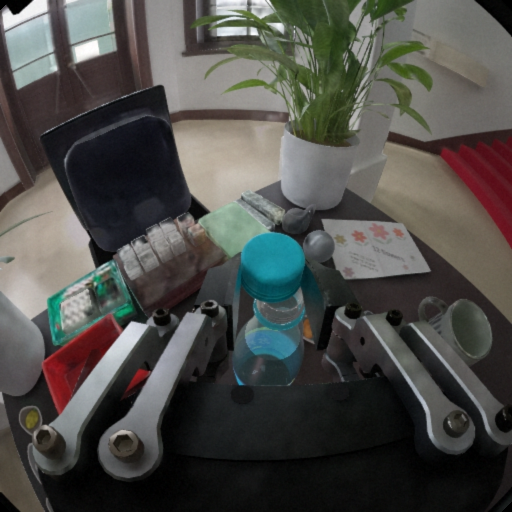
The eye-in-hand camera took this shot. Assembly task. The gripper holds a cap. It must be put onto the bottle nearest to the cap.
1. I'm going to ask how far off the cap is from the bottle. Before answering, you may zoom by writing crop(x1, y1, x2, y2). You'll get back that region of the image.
crop(190, 220, 320, 350)
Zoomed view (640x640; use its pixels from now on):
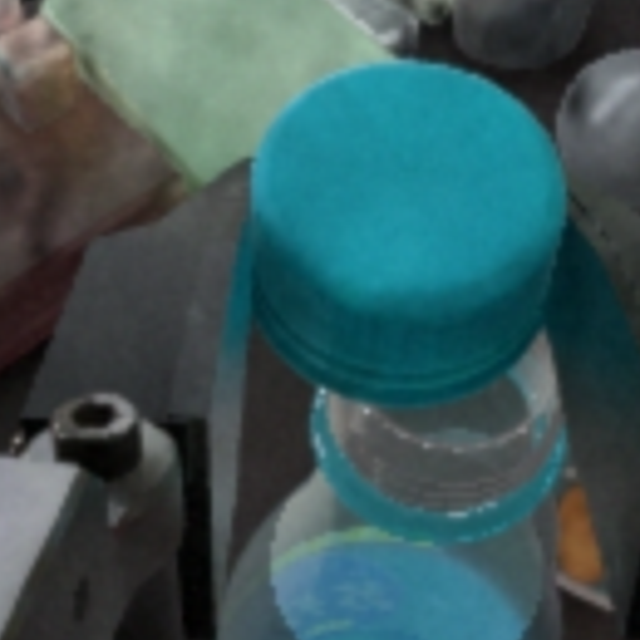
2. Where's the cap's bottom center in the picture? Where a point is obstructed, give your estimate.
x=398, y=270
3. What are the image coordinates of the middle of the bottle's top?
x=455, y=355
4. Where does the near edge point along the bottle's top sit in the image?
x=439, y=458
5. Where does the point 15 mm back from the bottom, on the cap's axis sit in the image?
x=409, y=186
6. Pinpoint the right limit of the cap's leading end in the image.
x=550, y=295
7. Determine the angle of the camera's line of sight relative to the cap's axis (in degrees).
32°
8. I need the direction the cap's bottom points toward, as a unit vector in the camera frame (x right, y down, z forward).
[-0.02, 0.59, 0.81]
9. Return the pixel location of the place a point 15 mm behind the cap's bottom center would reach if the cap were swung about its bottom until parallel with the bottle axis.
x=410, y=178
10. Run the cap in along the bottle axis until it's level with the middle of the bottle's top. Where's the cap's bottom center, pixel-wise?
x=395, y=298
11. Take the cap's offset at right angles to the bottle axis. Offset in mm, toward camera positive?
-5.9 mm
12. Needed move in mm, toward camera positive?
5.9 mm
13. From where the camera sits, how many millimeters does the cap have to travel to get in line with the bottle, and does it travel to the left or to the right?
7.3 mm, to the right
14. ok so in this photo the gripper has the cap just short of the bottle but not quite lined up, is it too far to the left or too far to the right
too far to the left
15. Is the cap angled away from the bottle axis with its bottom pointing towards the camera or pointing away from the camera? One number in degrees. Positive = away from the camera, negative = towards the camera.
3
